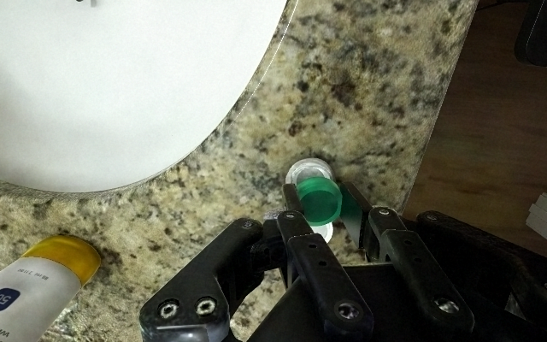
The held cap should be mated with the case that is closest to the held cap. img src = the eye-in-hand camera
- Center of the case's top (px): [311, 185]
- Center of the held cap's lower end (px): [315, 197]
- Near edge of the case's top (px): [307, 165]
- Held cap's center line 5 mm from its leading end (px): [316, 202]
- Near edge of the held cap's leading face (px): [310, 177]
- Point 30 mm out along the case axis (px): [316, 209]
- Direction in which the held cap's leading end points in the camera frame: [-0.06, -0.50, 0.86]
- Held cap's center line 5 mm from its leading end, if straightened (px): [316, 201]
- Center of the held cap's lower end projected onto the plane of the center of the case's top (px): [313, 192]

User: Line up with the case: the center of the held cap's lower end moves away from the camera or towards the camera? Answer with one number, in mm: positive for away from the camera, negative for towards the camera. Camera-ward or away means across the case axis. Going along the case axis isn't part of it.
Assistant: -5.0

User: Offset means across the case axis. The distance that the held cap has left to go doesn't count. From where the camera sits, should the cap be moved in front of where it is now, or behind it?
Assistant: in front

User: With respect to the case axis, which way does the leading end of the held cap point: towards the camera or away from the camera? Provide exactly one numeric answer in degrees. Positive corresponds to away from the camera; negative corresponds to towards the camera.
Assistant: -8

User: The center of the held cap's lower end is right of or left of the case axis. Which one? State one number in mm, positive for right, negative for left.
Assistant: 0.5

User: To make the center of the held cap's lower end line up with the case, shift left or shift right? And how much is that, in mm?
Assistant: Left, 0.5 mm
